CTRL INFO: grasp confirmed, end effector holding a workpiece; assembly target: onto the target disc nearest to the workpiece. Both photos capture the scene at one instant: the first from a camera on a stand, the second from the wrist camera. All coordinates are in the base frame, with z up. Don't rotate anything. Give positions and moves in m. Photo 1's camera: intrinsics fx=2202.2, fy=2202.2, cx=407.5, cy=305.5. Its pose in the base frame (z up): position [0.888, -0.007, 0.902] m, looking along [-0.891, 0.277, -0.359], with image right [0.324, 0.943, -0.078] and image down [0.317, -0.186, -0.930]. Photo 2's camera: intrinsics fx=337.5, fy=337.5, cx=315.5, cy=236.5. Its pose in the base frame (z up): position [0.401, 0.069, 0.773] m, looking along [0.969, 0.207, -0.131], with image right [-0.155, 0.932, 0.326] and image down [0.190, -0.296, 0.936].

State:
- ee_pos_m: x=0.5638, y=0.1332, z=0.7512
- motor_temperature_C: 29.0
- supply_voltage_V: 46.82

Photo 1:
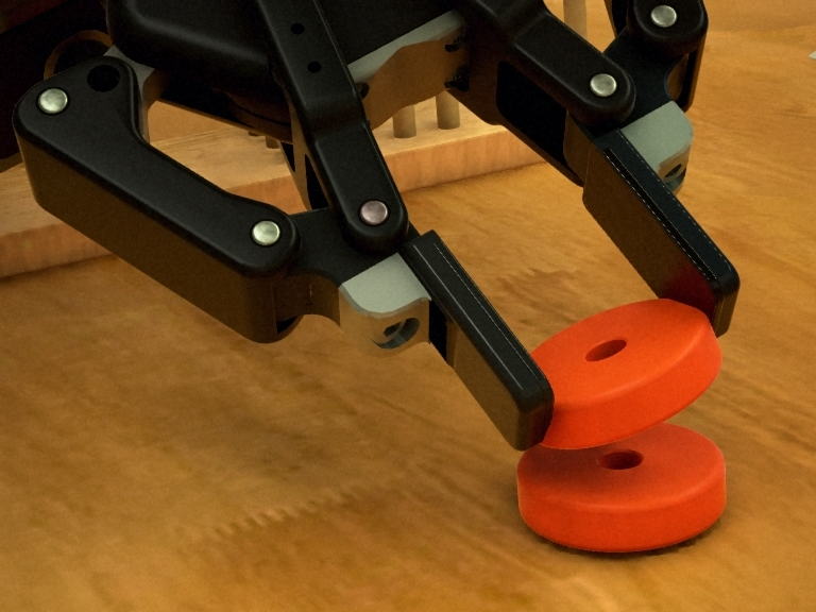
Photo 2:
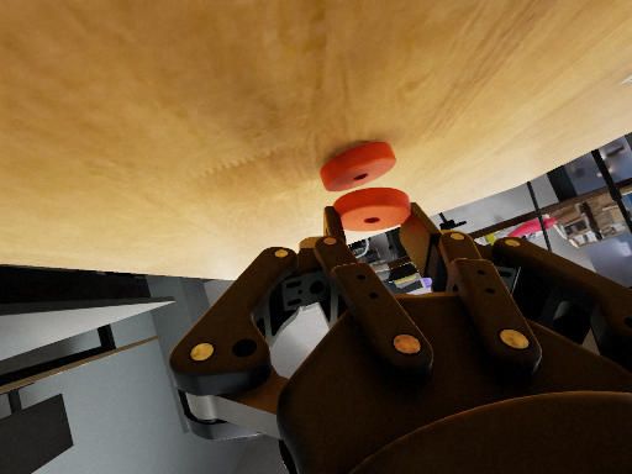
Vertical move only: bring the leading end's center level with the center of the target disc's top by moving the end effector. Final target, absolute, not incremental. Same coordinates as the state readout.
x=0.5638, y=0.1332, z=0.7380
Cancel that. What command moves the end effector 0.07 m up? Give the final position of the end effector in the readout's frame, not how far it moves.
x=0.5638, y=0.1332, z=0.8212
